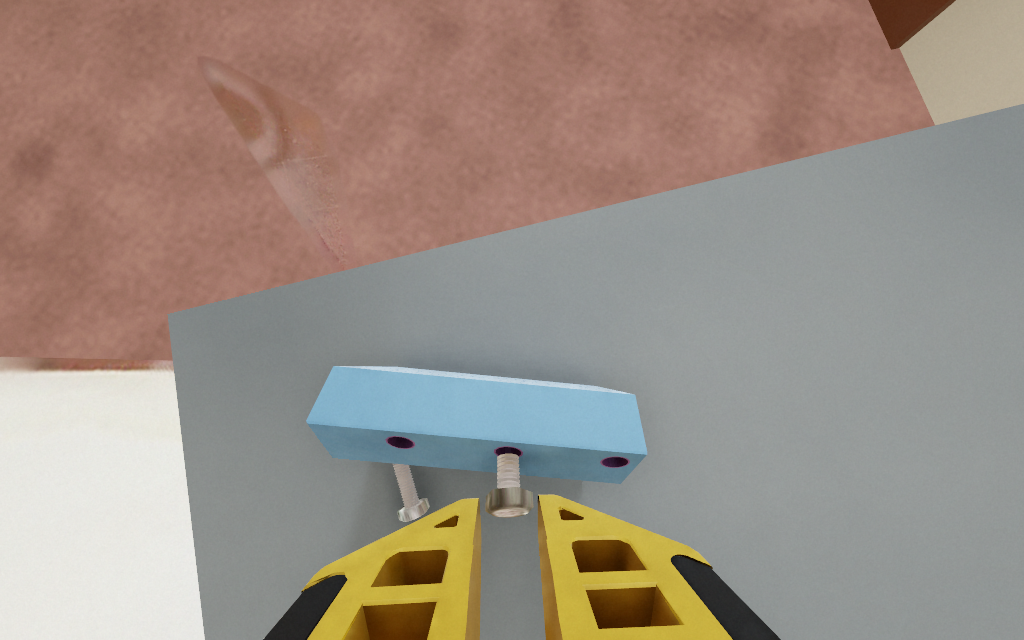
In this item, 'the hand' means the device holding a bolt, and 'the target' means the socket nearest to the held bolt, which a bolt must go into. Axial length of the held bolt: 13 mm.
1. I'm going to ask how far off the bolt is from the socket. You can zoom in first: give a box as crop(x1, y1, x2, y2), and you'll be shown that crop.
crop(460, 410, 580, 530)
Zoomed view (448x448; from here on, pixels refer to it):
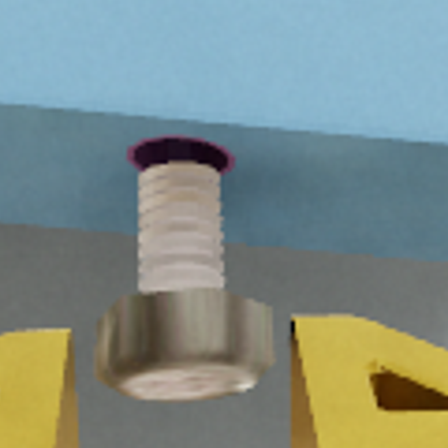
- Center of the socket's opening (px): [180, 158]
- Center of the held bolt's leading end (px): [178, 179]
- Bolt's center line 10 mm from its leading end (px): [182, 331]
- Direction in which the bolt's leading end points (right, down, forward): [-0.03, -0.73, 0.68]

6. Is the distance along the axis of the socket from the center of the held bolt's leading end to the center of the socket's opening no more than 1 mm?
Yes
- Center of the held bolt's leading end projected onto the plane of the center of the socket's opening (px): [179, 172]
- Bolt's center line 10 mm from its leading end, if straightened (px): [168, 330]

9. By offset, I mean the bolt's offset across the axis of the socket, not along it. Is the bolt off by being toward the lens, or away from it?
Away from the lens, 2 mm.

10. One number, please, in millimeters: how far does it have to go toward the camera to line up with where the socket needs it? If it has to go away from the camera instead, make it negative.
+2 mm

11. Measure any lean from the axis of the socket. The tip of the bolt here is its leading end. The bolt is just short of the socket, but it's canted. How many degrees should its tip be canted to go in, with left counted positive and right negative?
-5°

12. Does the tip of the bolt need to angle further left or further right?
Further right
